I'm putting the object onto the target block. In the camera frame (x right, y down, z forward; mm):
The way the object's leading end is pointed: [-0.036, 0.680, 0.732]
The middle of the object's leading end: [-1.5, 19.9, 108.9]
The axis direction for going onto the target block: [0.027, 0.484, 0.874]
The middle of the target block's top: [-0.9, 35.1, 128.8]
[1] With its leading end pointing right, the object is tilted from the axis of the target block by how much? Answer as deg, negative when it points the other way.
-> -3.6
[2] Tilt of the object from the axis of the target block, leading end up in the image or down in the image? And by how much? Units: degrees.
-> 13.9° down
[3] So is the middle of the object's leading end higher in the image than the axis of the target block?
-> Yes
